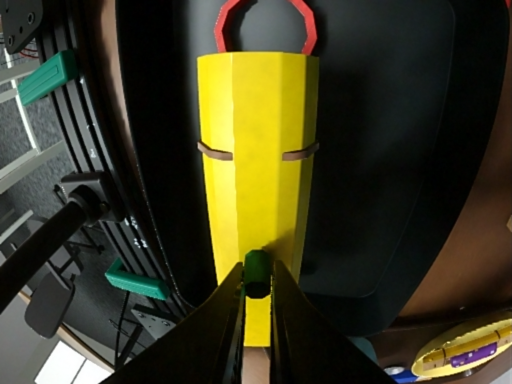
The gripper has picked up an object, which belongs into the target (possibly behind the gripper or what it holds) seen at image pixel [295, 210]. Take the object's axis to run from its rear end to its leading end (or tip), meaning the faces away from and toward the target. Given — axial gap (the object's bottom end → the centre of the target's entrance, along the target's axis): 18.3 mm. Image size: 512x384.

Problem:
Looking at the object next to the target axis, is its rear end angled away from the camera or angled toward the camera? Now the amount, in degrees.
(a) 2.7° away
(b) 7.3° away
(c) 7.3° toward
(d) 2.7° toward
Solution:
c
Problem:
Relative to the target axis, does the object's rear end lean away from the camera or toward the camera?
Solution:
toward
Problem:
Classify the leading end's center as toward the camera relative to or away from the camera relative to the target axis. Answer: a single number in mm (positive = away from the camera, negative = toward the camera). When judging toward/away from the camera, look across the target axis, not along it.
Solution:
2.9
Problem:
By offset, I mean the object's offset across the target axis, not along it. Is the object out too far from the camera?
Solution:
Yes
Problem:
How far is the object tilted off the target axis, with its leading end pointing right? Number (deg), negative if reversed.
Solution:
-10.9
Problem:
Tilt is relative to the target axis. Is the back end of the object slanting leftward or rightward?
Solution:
It slants rightward.
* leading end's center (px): x=258, y=229
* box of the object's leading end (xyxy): [197, 58, 320, 320]
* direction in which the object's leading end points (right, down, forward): [0.02, -0.46, 0.89]
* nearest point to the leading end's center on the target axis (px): x=291, y=233
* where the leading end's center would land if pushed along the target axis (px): x=266, y=207
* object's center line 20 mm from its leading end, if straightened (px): x=247, y=261
